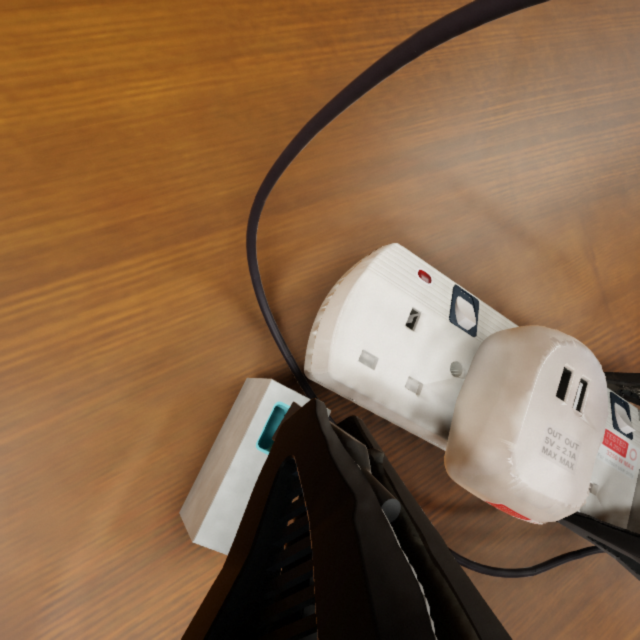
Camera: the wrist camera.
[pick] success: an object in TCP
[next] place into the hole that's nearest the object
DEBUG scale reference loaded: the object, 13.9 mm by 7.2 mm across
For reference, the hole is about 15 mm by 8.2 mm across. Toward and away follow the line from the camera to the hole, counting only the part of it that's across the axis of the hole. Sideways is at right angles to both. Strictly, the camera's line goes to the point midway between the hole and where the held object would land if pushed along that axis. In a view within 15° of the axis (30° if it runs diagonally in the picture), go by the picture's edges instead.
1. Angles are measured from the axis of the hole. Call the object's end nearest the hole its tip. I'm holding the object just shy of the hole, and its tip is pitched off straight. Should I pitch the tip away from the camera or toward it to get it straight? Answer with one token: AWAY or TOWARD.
AWAY
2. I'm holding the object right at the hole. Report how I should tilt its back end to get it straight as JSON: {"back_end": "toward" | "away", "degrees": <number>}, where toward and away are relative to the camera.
{"back_end": "toward", "degrees": 6}
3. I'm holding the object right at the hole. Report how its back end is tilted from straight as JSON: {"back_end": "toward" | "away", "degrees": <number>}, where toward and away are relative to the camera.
{"back_end": "away", "degrees": 6}
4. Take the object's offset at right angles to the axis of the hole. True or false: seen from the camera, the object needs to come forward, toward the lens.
False
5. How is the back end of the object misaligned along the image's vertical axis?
Tilted down
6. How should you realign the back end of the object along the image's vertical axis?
Tilt it up
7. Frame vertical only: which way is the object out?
Toward the top
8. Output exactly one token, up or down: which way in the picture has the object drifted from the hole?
up
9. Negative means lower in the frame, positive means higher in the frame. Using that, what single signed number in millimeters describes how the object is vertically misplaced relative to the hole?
+2.8 mm
